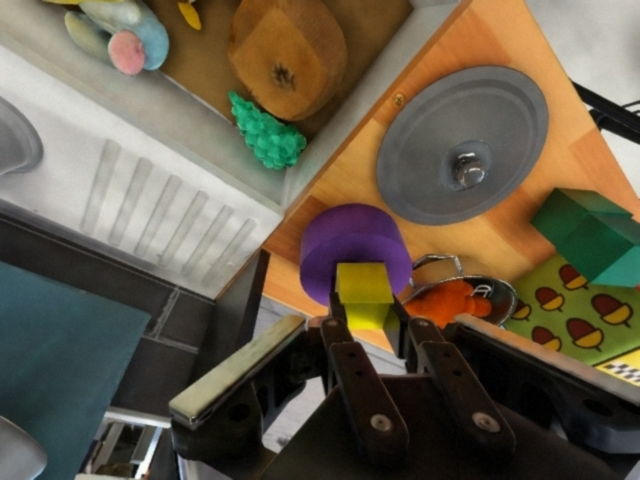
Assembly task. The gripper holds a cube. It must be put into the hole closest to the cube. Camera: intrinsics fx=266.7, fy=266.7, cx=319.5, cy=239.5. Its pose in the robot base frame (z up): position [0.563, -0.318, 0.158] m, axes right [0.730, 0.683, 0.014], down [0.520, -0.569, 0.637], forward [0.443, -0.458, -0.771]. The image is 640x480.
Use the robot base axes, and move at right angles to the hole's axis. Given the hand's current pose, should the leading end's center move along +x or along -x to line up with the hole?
+x
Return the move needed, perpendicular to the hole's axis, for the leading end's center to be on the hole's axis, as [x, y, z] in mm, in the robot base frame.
[4.1, -5.1, 0.0]
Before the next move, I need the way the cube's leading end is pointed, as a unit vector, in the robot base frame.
[-0.06, 0.06, -1.00]
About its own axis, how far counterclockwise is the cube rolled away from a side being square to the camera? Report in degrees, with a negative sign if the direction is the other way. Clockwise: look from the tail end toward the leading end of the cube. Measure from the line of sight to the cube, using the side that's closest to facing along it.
-12
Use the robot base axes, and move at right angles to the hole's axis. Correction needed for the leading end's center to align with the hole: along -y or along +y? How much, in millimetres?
5.1 mm -y
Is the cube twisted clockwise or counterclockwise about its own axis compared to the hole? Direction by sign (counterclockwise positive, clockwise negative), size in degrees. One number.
1
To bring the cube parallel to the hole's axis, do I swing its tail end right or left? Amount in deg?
1° right
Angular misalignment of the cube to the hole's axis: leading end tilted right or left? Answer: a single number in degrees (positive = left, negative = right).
-1
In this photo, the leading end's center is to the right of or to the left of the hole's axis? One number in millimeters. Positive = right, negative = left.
1.8
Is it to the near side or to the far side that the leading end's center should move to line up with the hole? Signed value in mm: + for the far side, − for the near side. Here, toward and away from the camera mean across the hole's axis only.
6.3
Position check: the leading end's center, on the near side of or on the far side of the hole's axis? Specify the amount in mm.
6.3 mm to the near side
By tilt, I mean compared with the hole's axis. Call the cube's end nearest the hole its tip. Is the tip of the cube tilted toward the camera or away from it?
toward
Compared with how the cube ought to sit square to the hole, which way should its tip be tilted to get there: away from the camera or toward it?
Away from the camera
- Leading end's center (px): (358, 277)
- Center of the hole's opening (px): (355, 277)
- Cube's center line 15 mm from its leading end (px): (361, 297)
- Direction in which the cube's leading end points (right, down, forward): [-0.02, -0.70, 0.71]
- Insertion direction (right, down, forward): [-0.01, -0.64, 0.77]
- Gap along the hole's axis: 6.0 mm
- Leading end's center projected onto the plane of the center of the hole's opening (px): (357, 271)
